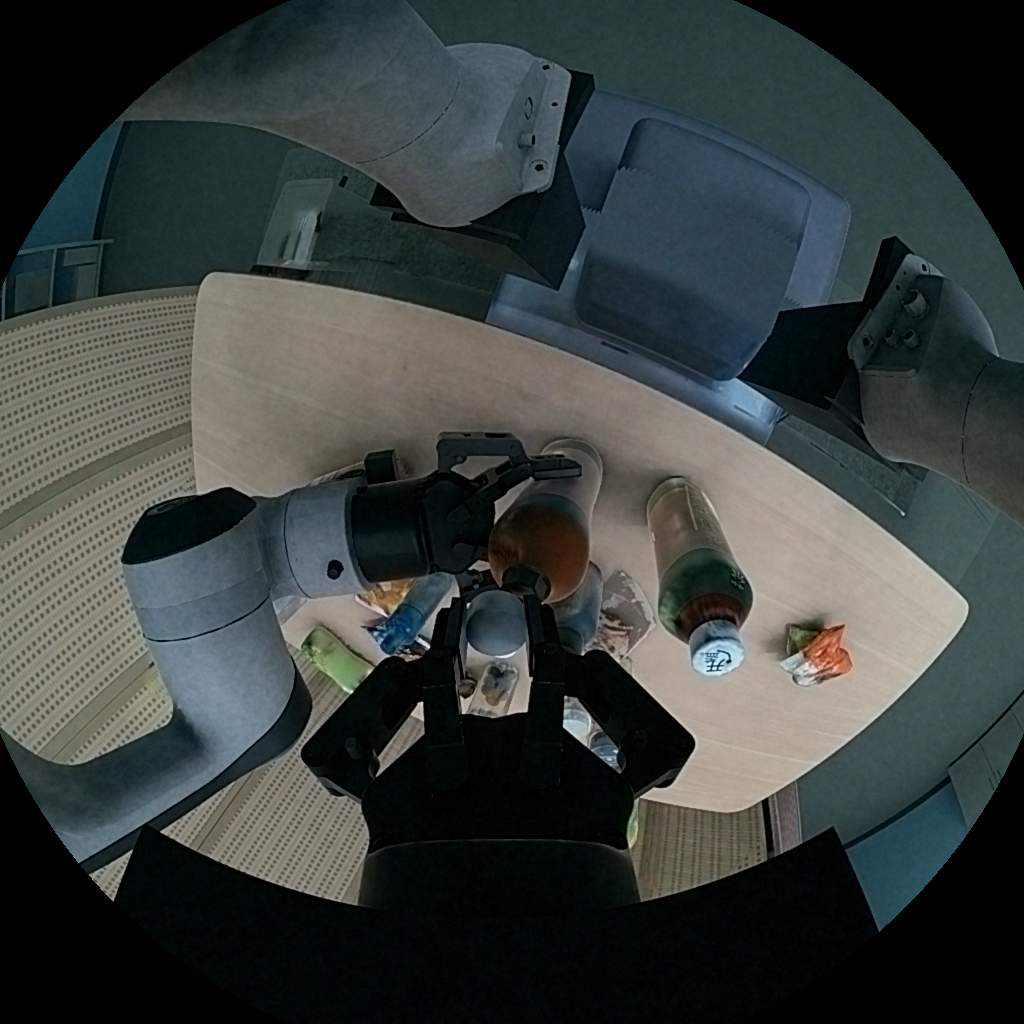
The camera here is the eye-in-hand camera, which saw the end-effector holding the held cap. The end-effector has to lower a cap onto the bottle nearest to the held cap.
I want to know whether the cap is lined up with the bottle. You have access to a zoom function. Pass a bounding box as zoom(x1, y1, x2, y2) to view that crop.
zoom(450, 540, 590, 680)
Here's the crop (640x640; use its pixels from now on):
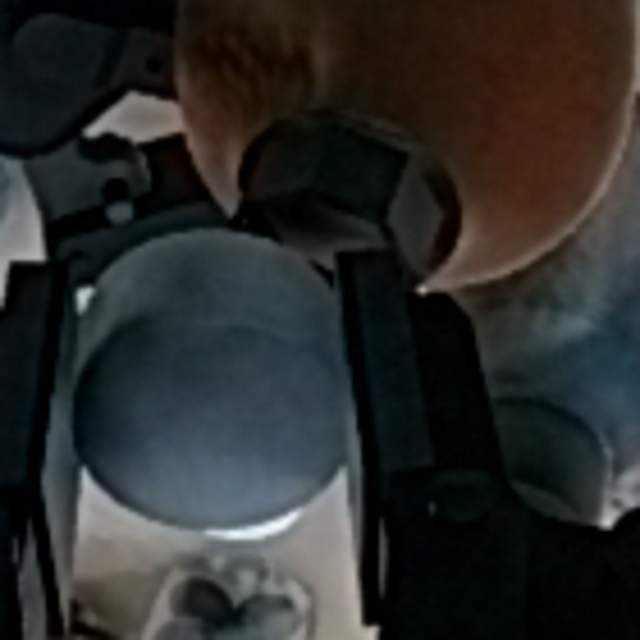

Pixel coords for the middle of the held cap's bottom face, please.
x=212, y=334

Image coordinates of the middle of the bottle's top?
x=315, y=273

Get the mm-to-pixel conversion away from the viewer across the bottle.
6.6

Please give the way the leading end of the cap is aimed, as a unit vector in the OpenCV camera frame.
[-0.04, -0.39, 0.92]

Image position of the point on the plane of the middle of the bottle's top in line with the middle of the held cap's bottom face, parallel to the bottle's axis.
x=241, y=272

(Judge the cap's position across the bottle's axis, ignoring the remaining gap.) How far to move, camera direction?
4.2 mm toward the camera.

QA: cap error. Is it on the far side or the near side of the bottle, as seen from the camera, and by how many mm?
Far side, 4.2 mm

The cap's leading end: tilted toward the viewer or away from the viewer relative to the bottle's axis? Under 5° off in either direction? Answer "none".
Away

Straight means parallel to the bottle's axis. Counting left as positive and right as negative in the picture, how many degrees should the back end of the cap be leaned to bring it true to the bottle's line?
15°

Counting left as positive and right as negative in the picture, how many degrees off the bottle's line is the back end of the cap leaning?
-15°

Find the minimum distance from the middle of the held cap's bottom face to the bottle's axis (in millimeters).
9.0 mm
